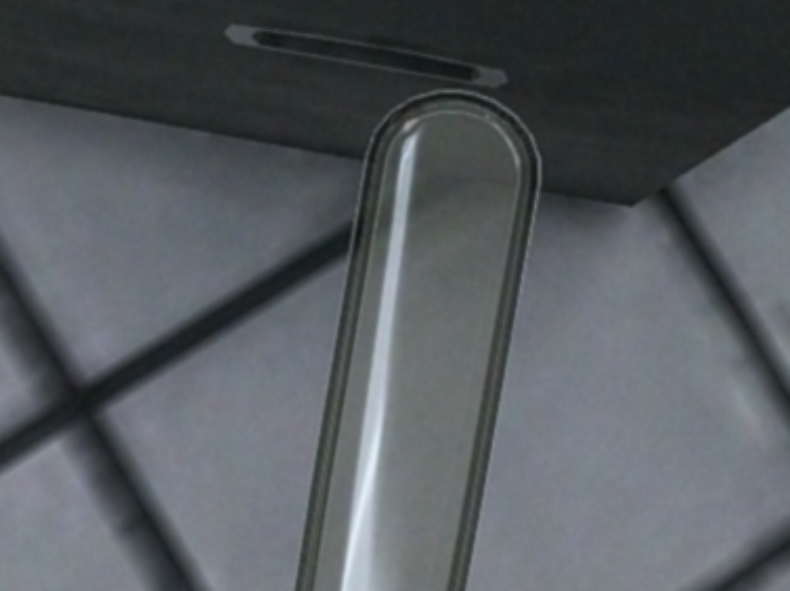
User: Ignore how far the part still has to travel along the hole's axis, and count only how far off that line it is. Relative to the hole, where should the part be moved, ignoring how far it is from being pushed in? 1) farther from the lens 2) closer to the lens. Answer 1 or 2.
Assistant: 2
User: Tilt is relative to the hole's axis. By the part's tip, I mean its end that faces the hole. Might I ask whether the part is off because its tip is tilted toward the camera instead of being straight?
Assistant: Yes
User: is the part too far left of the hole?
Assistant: no
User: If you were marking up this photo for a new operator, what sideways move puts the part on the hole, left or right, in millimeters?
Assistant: Left, 6 mm
